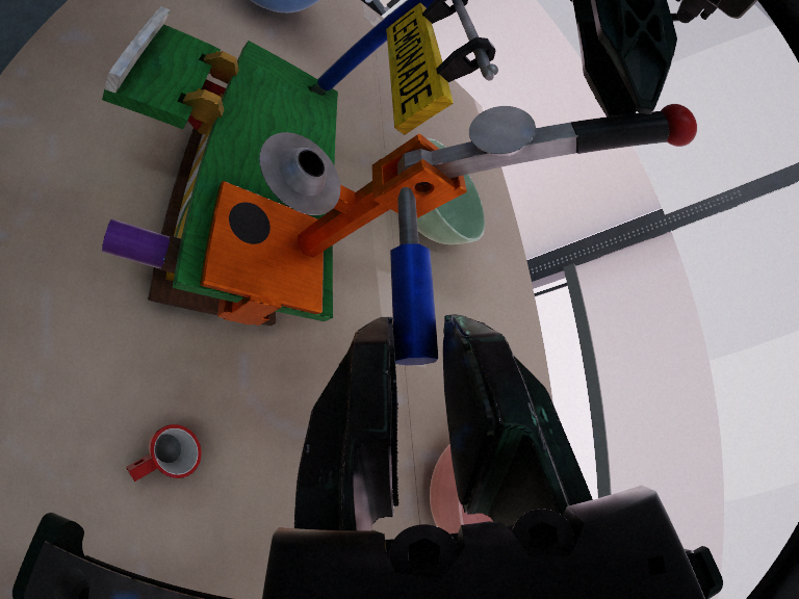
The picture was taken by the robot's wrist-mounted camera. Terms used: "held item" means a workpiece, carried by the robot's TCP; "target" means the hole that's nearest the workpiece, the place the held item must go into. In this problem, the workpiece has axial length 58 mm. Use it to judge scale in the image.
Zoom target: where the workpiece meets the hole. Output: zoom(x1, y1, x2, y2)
zoom(310, 90, 480, 260)
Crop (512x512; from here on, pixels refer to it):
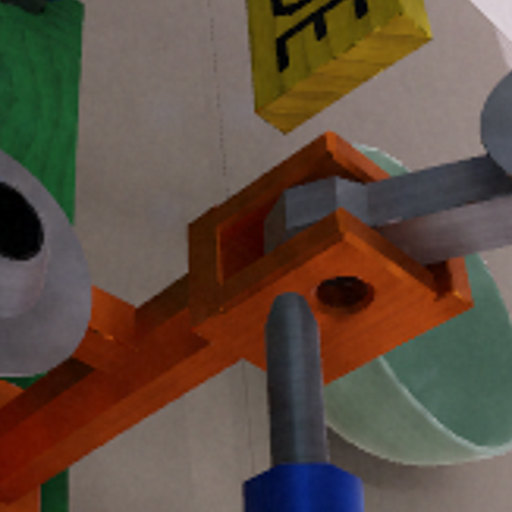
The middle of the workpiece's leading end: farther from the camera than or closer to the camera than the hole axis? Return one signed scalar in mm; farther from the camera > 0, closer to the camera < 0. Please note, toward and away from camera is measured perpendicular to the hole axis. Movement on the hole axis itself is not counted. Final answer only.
-9.3
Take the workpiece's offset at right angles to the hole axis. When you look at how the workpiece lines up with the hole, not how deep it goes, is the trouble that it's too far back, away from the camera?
No
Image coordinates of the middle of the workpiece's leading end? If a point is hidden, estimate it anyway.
[289, 300]
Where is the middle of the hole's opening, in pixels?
[342, 295]
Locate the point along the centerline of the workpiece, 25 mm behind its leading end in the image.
[301, 495]
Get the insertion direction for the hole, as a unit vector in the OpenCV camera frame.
[-0.06, -0.94, 0.34]
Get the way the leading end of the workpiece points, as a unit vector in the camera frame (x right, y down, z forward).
[-0.04, -0.94, 0.34]
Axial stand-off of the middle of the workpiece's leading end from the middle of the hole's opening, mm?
6.9 mm
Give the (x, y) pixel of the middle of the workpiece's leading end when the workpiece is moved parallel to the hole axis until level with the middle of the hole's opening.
[285, 254]
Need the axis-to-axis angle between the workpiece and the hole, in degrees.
1.0°
